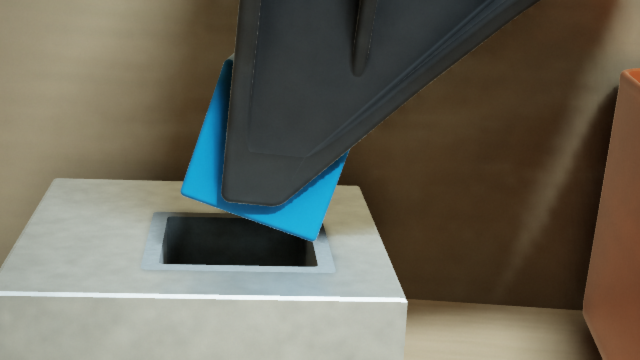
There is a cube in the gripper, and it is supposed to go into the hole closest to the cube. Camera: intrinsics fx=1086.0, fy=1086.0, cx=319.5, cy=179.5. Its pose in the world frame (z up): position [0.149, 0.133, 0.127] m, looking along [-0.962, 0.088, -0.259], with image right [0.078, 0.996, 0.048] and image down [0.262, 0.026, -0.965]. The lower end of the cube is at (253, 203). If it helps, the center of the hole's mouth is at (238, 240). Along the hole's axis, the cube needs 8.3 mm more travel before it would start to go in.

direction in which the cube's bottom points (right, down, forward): [-0.34, 0.92, 0.21]
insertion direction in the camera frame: [-0.05, 0.96, 0.26]
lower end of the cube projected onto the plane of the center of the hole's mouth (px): (252, 239)
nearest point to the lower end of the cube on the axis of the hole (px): (239, 203)
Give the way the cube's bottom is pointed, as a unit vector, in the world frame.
[0.02, -0.29, -0.96]
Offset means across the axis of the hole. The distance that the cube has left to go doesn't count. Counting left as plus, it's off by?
-3.0 mm
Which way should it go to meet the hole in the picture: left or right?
Left
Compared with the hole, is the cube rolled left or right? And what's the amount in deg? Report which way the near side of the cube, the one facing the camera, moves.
6.9 degrees left
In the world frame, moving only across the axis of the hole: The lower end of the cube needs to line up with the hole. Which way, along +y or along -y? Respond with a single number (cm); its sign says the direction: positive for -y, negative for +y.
0.30
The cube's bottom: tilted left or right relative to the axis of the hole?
left
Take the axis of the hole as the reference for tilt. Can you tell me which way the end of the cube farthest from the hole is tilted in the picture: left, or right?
Right
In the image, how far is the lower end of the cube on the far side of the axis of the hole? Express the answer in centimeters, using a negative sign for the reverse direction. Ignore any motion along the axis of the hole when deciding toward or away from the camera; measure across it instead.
0.07
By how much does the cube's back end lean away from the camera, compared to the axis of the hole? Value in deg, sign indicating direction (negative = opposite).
1.3
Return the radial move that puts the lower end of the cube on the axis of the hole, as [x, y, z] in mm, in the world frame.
[0.6, -3.0, 0.0]
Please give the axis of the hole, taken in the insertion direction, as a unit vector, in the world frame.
[0.00, 0.00, -1.00]
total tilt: 17.2 degrees
